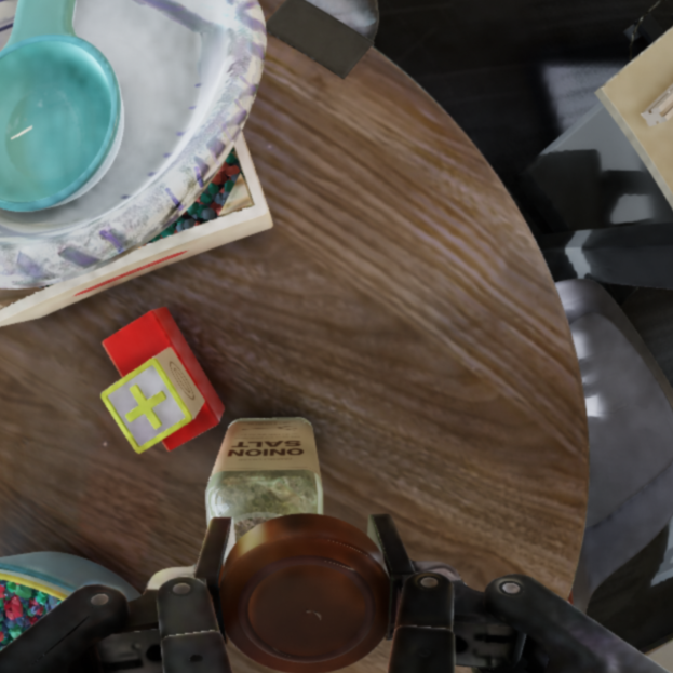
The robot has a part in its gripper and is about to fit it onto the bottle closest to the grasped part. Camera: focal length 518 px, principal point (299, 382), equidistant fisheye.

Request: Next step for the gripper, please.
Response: Move the part 13 mm left and 12 mm farther from the camera. Then guide it straight on.
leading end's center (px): (305, 586)
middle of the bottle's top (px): (263, 562)
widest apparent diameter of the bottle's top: 115 px
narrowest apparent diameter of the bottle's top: 96 px
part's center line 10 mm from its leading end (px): (306, 608)
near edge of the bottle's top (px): (262, 511)
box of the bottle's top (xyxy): [206, 512, 321, 608]
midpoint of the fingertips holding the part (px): (301, 539)
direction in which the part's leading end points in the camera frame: [-0.02, -0.20, 0.98]
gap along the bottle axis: 32 mm
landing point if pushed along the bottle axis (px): (302, 531)
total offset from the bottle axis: 18 mm
